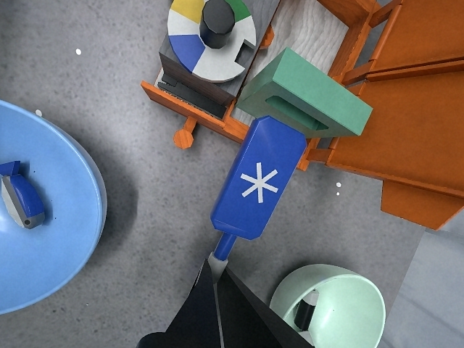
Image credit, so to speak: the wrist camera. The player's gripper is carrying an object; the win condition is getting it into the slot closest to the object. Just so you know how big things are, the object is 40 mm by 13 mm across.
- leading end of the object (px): [284, 124]
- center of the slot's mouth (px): [296, 114]
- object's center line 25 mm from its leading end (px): [267, 158]
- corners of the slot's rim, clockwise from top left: [263, 100], [275, 94], [331, 128], [313, 130]
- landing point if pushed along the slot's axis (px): [290, 110]
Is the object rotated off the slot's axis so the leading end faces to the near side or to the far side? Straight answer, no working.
near side
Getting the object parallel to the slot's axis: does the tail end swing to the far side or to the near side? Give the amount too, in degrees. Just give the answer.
near side, 6°
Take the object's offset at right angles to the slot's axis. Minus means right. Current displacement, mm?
4.7 mm
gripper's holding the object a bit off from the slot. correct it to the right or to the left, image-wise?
to the right
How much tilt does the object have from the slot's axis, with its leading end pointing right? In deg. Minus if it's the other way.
2
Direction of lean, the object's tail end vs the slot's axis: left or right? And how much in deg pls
left, 2°
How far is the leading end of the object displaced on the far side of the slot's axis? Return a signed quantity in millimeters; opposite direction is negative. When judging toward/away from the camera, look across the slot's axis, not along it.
-2.5
